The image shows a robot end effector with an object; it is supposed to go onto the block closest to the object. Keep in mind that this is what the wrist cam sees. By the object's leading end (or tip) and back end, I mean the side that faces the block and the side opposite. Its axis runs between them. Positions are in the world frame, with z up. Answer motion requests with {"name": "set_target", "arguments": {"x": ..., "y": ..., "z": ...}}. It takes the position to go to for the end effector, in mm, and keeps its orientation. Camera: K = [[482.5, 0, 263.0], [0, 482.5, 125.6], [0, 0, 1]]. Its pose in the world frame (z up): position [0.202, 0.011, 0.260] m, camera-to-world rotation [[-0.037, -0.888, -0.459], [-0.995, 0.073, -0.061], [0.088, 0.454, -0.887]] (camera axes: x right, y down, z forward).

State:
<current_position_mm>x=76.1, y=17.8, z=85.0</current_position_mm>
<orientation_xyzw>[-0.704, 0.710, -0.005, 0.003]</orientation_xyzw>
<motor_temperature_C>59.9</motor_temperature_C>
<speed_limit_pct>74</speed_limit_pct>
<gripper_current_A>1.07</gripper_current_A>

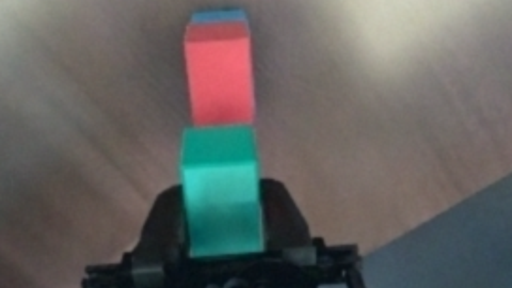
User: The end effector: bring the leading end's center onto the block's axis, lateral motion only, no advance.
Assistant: {"name": "set_target", "arguments": {"x": 106.8, "y": 15.7, "z": 85.0}}
